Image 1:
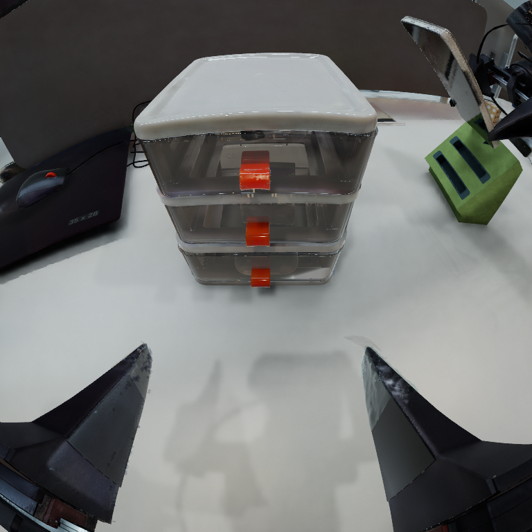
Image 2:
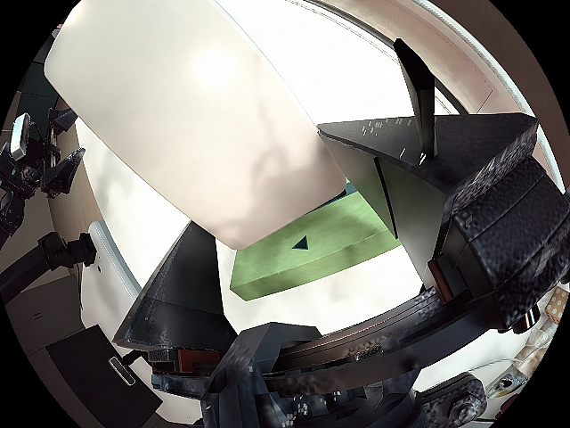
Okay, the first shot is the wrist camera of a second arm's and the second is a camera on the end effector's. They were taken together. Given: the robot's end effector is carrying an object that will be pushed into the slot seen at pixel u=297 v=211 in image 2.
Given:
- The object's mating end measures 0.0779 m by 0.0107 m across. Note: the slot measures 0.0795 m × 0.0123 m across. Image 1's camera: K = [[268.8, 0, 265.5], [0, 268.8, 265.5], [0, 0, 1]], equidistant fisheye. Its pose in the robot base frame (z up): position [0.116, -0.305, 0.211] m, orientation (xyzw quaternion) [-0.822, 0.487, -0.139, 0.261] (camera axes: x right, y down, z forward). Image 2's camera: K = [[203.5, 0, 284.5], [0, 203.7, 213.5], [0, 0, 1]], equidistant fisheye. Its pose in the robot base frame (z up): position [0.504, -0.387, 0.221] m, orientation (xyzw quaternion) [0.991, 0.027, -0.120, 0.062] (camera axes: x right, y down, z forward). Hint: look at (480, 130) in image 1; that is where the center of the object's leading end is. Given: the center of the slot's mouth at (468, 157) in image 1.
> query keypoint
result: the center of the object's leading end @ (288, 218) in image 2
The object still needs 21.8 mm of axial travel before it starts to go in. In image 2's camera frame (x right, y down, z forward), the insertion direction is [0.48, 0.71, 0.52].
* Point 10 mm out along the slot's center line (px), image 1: (465, 153)
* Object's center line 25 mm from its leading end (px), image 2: (260, 190)
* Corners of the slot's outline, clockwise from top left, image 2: (254, 226), (343, 186), (347, 194), (253, 236)
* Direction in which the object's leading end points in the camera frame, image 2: [0.57, 0.58, 0.58]
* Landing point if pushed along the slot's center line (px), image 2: (305, 243)
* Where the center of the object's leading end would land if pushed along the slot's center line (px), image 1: (486, 141)

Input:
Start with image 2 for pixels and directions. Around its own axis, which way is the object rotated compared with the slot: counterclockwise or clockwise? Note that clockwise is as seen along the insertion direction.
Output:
Counterclockwise

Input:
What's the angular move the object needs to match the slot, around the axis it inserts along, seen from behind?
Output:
2.1 degrees clockwise

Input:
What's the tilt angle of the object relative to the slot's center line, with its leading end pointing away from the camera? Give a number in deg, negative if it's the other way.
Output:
4.9

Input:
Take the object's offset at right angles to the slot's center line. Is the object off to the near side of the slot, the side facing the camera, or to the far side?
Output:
near

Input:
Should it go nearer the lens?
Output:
No

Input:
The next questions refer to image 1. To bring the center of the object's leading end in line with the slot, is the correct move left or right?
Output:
Left

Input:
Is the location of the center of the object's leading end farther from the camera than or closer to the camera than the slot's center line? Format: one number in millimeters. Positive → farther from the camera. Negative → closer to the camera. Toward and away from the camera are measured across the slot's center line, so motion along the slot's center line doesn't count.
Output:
6.9
